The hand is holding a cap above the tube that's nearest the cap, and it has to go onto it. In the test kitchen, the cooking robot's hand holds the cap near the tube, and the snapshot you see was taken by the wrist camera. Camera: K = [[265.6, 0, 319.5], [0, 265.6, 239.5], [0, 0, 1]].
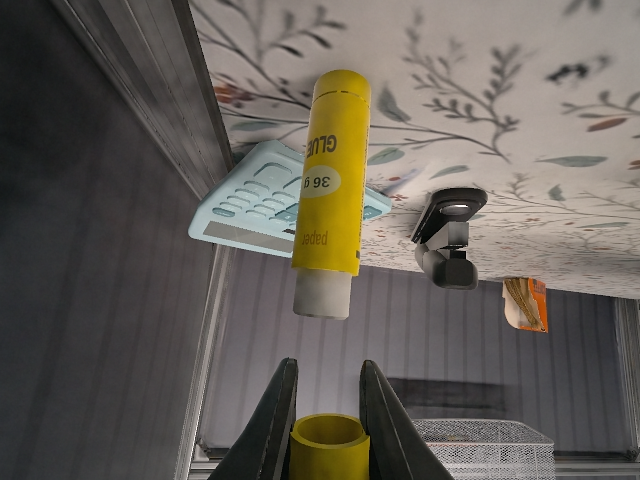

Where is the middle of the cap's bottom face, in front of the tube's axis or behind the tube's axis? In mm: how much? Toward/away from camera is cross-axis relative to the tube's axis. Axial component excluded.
Hard to tell from this view: somewhere between 8.0 mm in front and 10.0 mm behind. I'd look again from closer, or from another side.

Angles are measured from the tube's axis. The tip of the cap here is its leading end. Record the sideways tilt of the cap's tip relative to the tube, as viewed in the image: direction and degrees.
Left, 6°

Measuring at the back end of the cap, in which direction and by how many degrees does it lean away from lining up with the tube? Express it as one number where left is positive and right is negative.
-6°

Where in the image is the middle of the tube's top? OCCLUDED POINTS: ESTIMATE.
(320, 316)

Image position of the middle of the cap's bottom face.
(330, 428)

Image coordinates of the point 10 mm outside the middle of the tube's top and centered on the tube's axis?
(317, 346)

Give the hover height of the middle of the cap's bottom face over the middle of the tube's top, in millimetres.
34.2 mm

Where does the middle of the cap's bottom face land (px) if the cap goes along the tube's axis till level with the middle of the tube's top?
(339, 318)

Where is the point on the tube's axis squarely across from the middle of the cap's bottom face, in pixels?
(309, 424)
